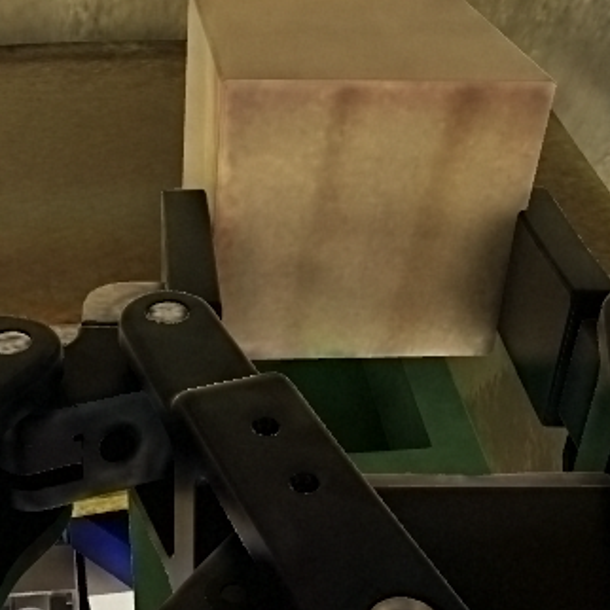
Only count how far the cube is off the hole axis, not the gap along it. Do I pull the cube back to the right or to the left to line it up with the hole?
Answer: left
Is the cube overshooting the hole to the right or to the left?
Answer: right
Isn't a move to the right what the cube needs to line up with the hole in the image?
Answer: No
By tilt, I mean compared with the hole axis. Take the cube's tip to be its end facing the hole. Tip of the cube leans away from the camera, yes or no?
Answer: No
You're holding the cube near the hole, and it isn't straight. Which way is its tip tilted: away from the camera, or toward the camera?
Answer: toward
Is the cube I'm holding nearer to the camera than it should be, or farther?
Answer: It's nearer than it should be.
